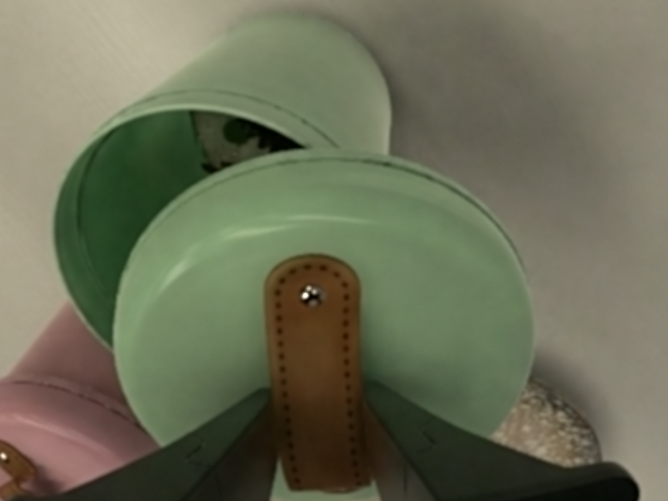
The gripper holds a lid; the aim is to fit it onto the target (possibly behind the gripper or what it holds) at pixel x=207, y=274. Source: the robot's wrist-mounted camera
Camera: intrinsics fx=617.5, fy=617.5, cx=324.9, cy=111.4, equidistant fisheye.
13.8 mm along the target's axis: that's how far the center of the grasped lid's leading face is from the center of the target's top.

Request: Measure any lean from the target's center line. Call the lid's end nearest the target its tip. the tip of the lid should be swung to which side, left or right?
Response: right
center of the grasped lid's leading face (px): [324, 337]
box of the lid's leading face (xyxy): [119, 148, 525, 462]
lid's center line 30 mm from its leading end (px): [329, 417]
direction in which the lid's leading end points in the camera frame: [-0.03, -0.33, 0.94]
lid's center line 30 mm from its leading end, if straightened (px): [312, 414]
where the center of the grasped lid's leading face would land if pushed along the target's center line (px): [329, 308]
